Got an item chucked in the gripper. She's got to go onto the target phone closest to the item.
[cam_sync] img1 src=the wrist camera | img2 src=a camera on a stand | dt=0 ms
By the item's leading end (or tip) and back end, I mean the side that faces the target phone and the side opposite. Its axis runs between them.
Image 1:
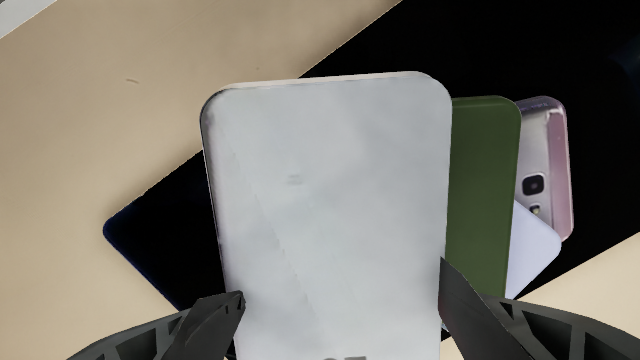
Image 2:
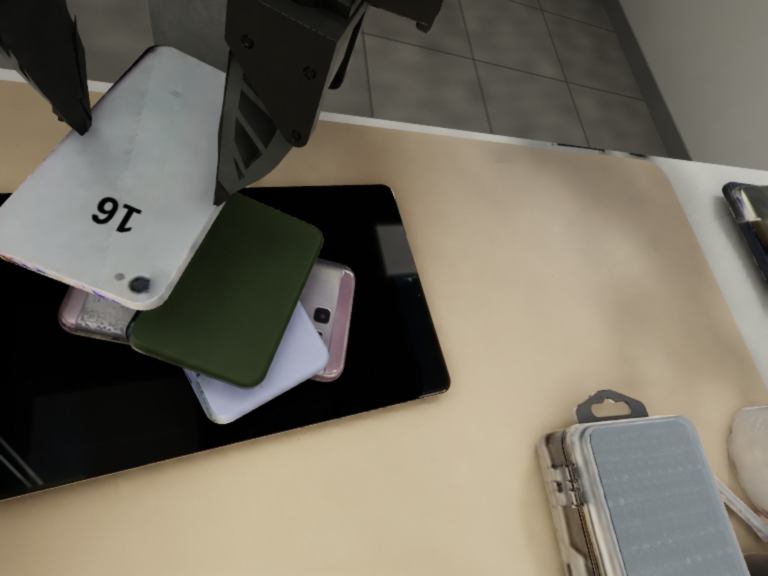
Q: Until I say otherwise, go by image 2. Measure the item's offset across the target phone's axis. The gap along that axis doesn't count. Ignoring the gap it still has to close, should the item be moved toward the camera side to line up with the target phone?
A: Yes

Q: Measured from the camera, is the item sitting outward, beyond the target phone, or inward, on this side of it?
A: Outward

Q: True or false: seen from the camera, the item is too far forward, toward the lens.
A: False

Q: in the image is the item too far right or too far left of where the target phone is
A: too far left
